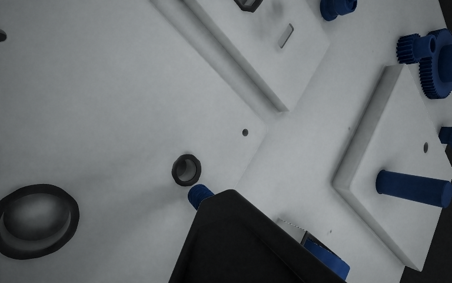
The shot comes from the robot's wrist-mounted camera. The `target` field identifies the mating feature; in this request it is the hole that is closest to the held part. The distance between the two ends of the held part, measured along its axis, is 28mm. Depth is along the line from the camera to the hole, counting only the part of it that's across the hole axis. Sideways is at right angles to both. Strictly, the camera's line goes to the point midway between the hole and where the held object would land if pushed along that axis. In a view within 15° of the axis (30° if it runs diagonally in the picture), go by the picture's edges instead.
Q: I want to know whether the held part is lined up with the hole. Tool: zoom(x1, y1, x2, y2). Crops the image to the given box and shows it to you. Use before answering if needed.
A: zoom(140, 130, 240, 230)
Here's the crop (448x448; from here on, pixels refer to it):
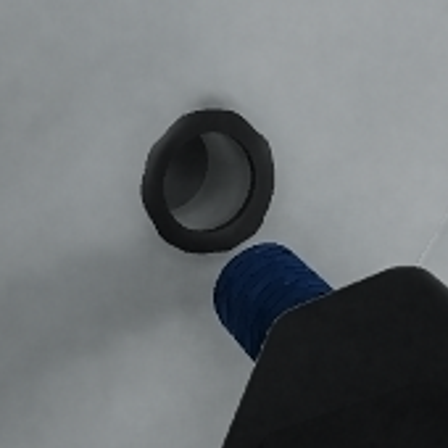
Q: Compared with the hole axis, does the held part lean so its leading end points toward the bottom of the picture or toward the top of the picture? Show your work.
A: Leading end at (257, 287)
10 mm back along its center line: (306, 334)
If it were straight, that would be at (318, 318)
The difference has a component of 19.1 px toward the bottom of the picture
At about 13.59 px/mm, that's 19.1 / 13.59 = 1.4 mm
Its back end leans asin(1.4 / 10) = 8° that way, so its leading end points toward the top of the picture
Answer: Up
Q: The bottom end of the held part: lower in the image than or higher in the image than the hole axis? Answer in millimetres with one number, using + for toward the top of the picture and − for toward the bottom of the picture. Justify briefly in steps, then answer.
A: Leading end at (257, 287), hole at (210, 182)
Gap along the axis ≈ 7.8 mm
Pushed straight in, it lands at (216, 266)
Its miss has a component of 74.7 px toward the bottom of the picture
Scale that way ≈ 11.57 px/mm
Offset = 74.7 / 11.57 = 6.5 mm
Answer: -6.5
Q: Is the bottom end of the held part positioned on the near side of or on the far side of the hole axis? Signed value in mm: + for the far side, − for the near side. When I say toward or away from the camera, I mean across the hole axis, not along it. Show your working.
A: Leading end at (257, 287), hole at (210, 182)
Gap along the axis ≈ 7.8 mm
Pushed straight in, it lands at (216, 266)
Its miss has a component of 40.7 px to the far side
Scale that way ≈ 10.05 px/mm
Offset = 40.7 / 10.05 = 4.0 mm
Answer: +4.0
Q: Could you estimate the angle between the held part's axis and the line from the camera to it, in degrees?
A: 30°
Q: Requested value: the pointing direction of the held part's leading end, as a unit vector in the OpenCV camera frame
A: [-0.46, -0.18, 0.87]
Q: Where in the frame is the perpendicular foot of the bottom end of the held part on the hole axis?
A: (251, 197)
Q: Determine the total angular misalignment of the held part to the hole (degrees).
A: 8°
